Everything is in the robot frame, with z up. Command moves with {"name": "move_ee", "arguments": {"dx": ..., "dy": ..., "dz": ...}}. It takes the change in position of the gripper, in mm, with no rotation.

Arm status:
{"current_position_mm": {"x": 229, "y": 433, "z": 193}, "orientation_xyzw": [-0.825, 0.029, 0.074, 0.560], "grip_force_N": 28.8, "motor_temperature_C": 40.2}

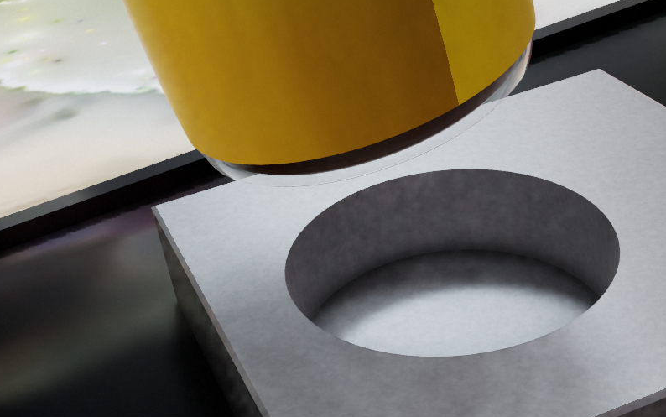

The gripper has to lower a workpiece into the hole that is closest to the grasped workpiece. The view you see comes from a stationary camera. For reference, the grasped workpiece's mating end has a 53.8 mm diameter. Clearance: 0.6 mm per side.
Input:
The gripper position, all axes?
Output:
{"x": 229, "y": 433, "z": 193}
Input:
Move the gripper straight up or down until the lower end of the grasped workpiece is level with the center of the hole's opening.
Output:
{"name": "move_ee", "arguments": {"dx": 0, "dy": 0, "dz": -29}}
